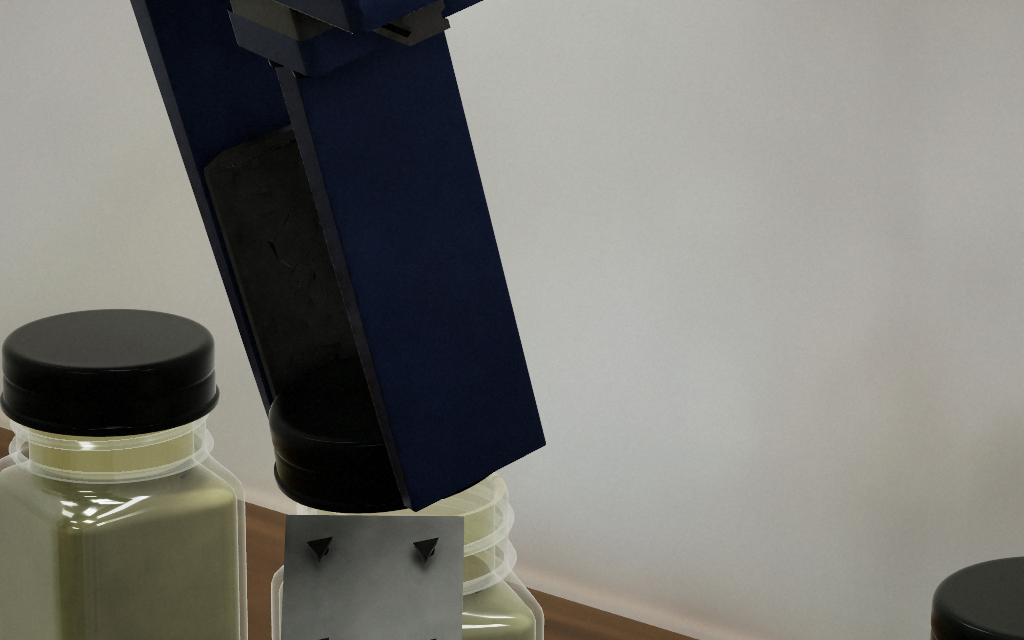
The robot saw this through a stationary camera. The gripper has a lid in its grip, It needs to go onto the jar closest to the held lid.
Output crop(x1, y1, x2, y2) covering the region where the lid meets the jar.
crop(180, 270, 550, 640)
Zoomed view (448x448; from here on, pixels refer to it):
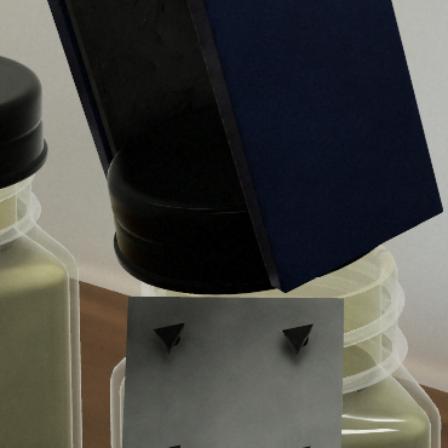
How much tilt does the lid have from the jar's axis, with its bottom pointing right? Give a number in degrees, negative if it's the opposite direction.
8
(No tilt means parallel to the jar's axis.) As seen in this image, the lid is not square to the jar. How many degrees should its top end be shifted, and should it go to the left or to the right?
8 degrees, to the right
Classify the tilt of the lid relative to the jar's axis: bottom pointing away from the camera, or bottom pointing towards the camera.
Away
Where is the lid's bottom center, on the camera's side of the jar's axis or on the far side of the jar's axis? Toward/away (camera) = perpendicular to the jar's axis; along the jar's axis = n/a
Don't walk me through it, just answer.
Far side
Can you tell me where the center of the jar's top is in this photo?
(272, 263)
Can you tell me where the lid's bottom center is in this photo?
(257, 230)
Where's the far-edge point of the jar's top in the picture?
(272, 221)
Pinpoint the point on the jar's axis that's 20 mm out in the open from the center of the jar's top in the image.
(271, 130)
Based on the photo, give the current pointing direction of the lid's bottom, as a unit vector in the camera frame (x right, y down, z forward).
[0.14, 0.91, 0.39]
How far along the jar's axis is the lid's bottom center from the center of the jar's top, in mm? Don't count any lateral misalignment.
4 mm
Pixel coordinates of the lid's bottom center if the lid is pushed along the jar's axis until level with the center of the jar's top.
(257, 257)
